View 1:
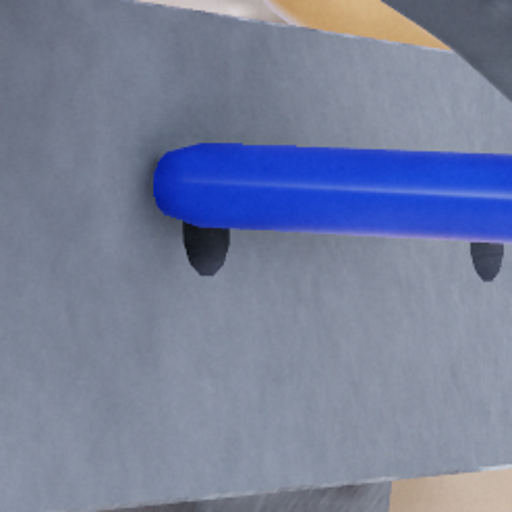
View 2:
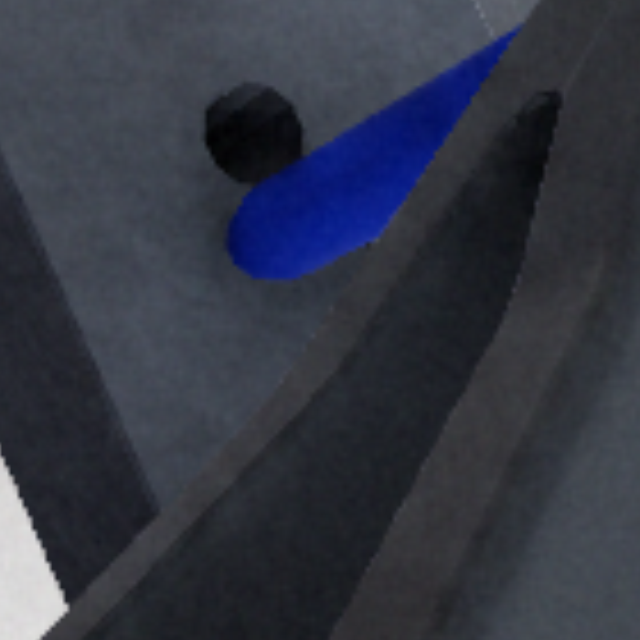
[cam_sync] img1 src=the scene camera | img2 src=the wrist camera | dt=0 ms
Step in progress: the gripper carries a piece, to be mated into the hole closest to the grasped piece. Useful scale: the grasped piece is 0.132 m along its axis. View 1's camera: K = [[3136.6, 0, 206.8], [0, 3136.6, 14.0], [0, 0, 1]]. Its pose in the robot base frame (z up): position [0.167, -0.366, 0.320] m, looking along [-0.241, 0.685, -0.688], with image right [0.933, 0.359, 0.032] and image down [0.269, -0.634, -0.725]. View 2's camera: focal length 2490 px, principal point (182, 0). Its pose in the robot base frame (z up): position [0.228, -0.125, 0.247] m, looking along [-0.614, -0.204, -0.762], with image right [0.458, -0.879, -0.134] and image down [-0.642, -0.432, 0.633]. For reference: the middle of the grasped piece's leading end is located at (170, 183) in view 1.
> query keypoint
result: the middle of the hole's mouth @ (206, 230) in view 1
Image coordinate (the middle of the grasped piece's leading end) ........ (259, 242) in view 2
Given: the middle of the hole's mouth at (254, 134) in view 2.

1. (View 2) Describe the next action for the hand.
Tilt the piece's tail end 3.9 degrees left, pivoting on its leading end. Move the piece 9.2 mm up in the image. Then slide it straight in.

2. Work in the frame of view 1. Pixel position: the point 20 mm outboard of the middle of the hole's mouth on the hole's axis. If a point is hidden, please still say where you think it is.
(394, 225)

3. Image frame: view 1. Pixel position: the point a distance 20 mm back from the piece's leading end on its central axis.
(360, 192)

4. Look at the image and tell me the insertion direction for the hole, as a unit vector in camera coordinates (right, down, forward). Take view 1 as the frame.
[-0.86, 0.06, 0.51]

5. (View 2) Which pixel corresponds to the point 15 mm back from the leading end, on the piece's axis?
(350, 191)

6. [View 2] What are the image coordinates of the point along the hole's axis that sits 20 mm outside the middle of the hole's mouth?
(359, 60)

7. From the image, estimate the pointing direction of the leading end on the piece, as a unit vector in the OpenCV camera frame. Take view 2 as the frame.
[-0.42, 0.33, 0.84]

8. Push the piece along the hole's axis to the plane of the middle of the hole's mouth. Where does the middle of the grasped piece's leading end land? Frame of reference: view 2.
(254, 245)

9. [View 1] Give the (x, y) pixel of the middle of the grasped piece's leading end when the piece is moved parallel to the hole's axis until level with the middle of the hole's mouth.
(160, 183)

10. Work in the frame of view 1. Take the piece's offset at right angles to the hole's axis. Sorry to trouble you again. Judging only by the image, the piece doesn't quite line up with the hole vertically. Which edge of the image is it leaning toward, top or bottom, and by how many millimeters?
Top, 4.5 mm

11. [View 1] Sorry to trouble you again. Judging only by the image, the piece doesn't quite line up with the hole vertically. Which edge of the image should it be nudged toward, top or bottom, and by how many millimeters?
Bottom, 4.5 mm
